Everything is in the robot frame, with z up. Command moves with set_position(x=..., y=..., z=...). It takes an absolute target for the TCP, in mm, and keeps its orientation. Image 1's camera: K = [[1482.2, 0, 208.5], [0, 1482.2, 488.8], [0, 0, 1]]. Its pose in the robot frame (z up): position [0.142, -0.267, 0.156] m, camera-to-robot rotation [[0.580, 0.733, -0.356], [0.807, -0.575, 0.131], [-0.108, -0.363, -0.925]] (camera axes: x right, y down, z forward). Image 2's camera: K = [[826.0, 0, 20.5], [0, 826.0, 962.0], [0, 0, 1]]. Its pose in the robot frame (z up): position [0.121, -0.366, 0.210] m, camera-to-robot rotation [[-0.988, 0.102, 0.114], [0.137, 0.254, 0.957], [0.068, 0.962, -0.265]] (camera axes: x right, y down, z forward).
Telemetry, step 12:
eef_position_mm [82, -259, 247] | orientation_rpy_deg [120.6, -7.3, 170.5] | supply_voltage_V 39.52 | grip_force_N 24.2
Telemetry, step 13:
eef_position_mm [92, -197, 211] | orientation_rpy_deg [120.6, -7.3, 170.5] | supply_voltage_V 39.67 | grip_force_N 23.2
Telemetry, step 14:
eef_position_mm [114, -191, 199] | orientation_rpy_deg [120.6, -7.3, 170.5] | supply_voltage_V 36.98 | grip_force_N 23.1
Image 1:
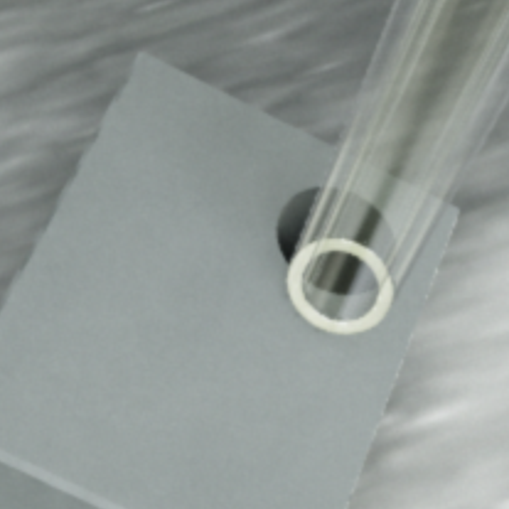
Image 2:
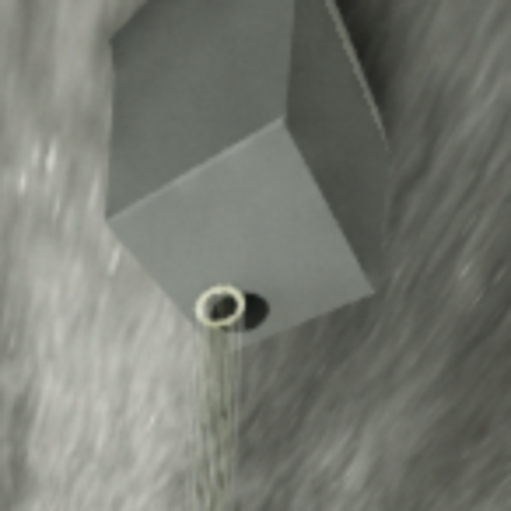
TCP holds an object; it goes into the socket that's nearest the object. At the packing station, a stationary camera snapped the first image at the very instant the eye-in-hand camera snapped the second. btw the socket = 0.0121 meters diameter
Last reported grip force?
23.1 N

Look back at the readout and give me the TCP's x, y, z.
[114, -191, 199]

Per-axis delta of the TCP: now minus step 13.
[22, 6, -12]

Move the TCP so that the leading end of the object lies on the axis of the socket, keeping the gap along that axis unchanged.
set_position(x=109, y=-187, z=199)
